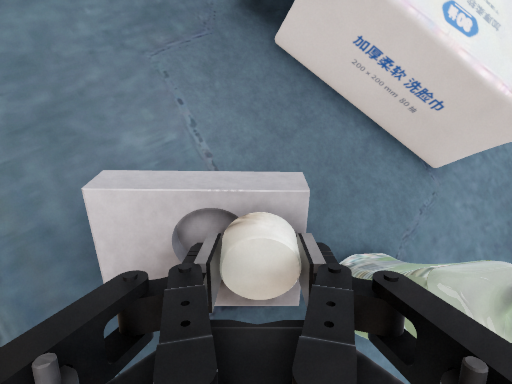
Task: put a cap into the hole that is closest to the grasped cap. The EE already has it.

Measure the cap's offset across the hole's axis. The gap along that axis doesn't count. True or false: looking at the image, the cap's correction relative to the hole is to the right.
False

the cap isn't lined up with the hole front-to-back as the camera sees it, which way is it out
forward, toward the camera

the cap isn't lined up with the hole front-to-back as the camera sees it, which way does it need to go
back, away from the camera
